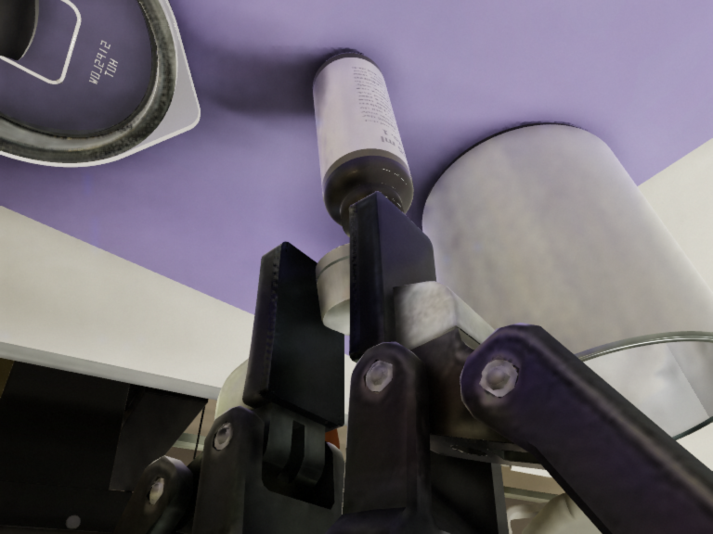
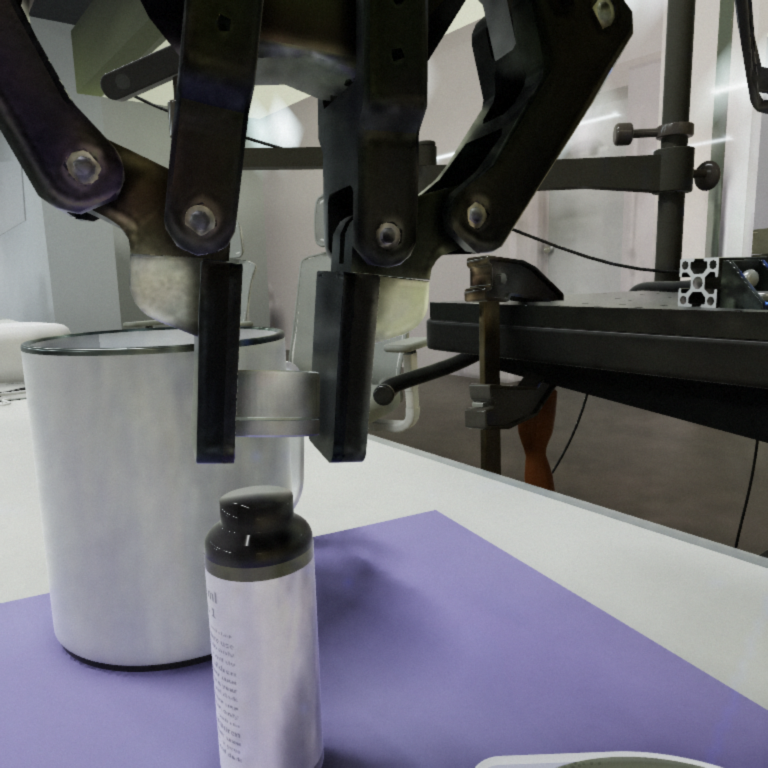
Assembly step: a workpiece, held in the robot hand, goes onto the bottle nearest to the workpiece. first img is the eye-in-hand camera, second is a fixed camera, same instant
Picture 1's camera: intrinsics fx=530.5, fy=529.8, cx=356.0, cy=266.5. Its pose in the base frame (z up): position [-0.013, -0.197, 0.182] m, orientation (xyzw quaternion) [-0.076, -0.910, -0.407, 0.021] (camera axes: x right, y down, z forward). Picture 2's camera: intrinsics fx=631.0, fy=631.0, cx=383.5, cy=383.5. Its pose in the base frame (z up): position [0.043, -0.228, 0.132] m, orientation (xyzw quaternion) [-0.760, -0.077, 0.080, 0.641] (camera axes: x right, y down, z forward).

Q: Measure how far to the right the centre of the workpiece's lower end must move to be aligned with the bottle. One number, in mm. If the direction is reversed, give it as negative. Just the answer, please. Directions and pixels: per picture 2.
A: -4.1

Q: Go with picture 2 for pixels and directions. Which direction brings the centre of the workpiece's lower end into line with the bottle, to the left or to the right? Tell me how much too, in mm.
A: 4.1 mm left

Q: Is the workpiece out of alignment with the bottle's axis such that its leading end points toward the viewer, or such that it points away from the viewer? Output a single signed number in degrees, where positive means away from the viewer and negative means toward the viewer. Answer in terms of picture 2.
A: -10

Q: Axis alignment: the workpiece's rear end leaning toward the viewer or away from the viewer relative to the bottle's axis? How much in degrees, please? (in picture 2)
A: 10 degrees away

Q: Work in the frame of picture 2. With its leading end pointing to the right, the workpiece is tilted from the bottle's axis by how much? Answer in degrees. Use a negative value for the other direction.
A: -4

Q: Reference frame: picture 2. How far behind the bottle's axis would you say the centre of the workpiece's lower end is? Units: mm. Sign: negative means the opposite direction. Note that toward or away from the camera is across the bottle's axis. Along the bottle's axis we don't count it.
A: -2.2

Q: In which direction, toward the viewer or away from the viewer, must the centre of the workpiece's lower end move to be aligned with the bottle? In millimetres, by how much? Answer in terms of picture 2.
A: 2.2 mm away
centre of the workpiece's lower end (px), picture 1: [361, 265]
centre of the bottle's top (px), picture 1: [373, 221]
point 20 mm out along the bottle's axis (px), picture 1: [383, 281]
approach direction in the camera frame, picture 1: [-0.10, -0.74, 0.67]
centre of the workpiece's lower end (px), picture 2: [272, 434]
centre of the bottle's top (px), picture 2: [256, 497]
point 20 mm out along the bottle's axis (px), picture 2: [251, 408]
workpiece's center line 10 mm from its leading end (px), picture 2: [272, 388]
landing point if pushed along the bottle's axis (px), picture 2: [275, 498]
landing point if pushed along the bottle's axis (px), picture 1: [355, 223]
